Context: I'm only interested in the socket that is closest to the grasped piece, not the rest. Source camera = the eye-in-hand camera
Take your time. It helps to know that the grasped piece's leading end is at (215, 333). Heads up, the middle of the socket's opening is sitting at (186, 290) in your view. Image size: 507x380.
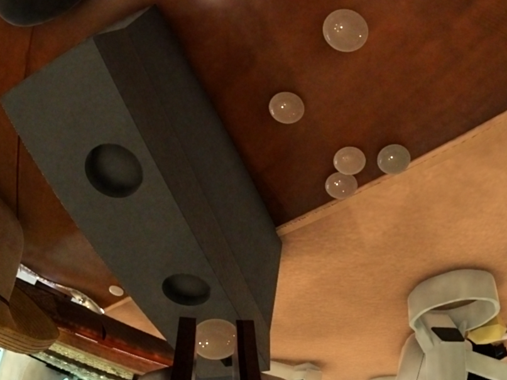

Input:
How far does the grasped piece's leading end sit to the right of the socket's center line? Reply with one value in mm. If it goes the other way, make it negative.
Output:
15
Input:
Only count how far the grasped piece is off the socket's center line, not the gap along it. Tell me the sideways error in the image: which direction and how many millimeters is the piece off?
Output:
Right, 15 mm
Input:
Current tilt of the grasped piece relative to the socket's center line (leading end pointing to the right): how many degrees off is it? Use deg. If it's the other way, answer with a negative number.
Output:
-2.5
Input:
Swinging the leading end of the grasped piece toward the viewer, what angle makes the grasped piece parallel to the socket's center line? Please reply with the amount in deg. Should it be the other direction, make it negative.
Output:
15.0
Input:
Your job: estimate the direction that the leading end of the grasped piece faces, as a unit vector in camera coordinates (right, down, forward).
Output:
[0.01, -0.35, 0.93]
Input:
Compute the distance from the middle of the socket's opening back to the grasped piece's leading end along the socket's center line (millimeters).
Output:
20 mm
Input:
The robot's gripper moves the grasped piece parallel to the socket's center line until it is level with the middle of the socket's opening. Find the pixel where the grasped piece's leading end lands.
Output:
(219, 297)
